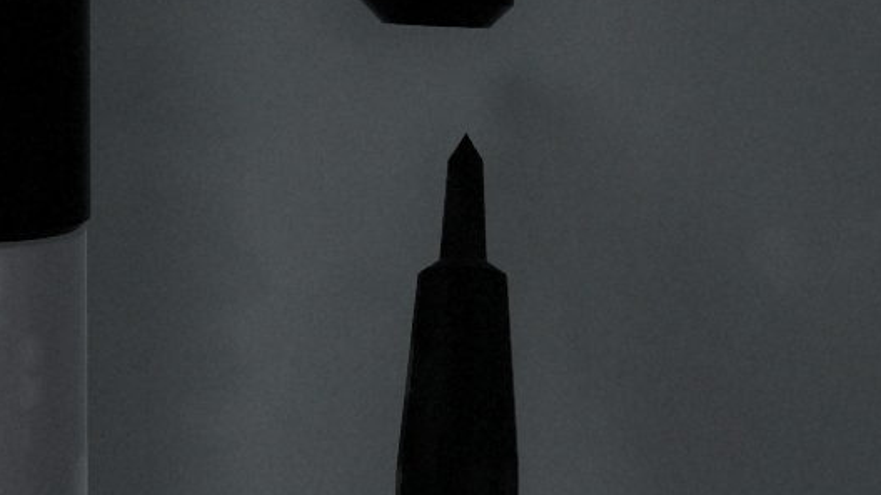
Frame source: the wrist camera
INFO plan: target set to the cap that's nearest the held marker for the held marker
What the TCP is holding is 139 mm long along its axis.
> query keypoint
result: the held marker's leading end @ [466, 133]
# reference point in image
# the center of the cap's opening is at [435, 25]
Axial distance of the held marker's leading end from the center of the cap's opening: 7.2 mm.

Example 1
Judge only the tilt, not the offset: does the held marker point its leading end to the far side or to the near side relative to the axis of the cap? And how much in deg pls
23.8° to the far side

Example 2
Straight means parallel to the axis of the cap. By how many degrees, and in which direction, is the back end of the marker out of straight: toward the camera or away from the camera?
23.8°, toward the camera

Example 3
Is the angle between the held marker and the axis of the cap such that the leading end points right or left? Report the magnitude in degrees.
0.7° left

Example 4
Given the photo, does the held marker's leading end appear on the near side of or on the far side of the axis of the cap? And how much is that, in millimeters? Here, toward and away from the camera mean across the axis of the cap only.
Hard to tell from this view: probably between 7.0 mm to the near side and 12.0 mm to the far side. I'd look again from closer, or from another side.
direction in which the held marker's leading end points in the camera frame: [0.02, -0.98, 0.21]
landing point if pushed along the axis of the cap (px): [470, 26]
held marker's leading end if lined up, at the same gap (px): [431, 134]
